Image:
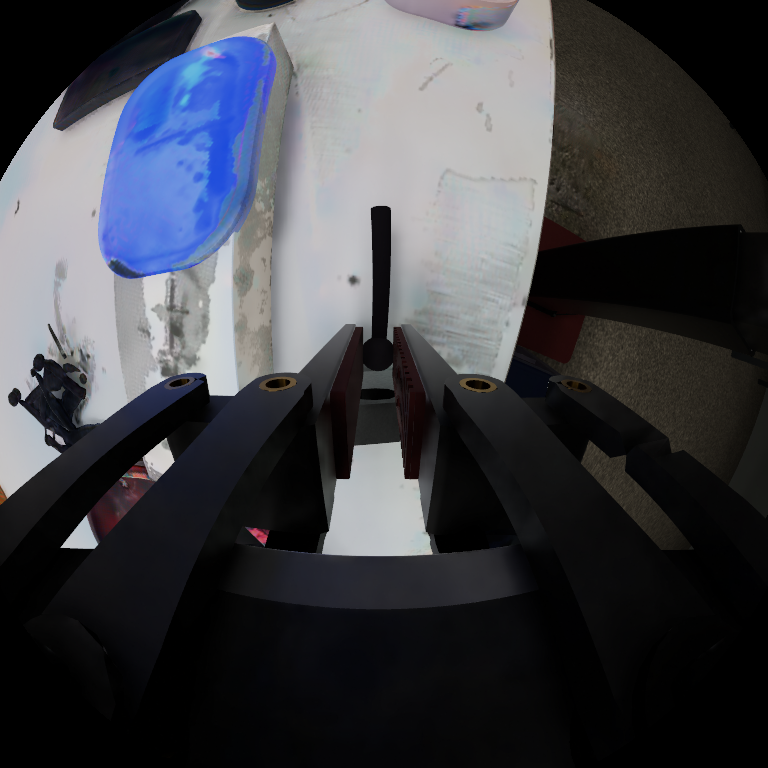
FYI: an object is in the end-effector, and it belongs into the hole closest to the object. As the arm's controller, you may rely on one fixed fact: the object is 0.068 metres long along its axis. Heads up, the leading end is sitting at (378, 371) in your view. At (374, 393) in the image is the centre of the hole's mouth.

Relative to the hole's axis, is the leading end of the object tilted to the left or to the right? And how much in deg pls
1° left
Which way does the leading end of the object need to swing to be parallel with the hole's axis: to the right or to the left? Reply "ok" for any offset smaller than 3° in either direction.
ok
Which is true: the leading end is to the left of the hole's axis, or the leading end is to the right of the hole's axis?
right
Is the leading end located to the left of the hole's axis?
no
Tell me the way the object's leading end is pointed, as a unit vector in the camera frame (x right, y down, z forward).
[-0.01, 0.95, 0.31]
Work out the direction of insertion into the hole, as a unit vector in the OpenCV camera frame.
[0.01, 0.96, 0.29]
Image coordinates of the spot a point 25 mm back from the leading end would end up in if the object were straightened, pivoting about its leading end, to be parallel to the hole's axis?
(377, 311)
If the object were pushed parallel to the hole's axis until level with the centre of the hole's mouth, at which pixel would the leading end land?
(378, 392)
